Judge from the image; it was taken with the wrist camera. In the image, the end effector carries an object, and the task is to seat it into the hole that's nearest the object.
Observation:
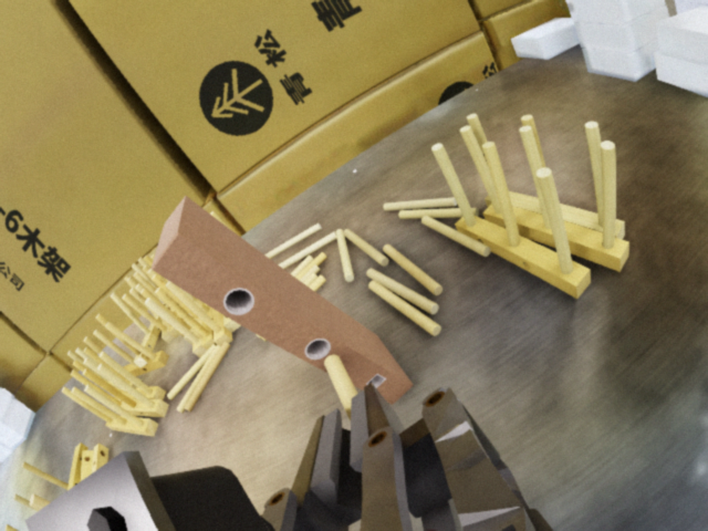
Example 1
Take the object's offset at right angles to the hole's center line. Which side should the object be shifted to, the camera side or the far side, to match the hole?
The camera side, 9.3 mm.
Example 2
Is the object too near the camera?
No
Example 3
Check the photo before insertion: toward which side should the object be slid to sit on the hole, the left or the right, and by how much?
The left, 4.2 mm
